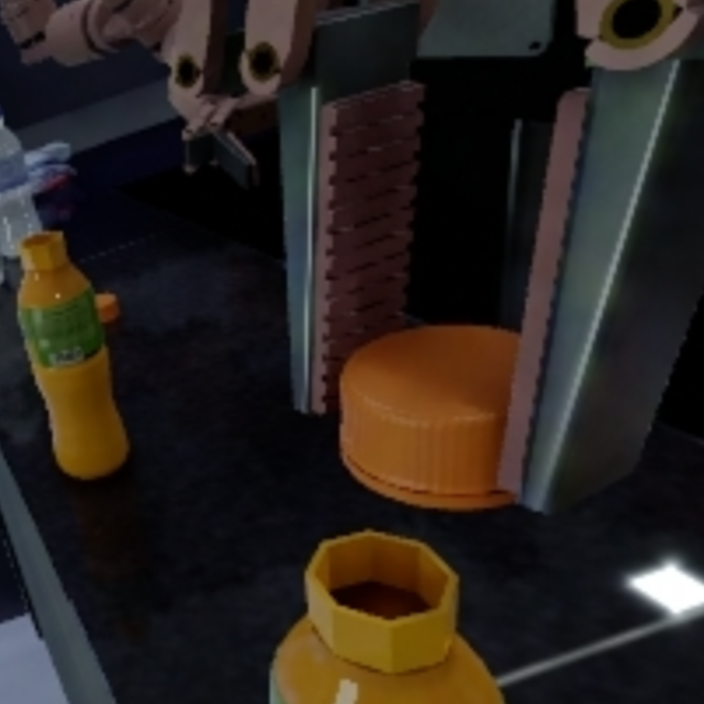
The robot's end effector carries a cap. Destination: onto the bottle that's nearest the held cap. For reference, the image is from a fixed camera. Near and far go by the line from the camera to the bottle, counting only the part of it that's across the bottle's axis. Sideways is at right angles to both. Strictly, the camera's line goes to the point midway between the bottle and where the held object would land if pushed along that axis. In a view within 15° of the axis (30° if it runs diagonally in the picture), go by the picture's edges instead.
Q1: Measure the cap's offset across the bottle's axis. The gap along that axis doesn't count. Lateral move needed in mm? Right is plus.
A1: -10 mm
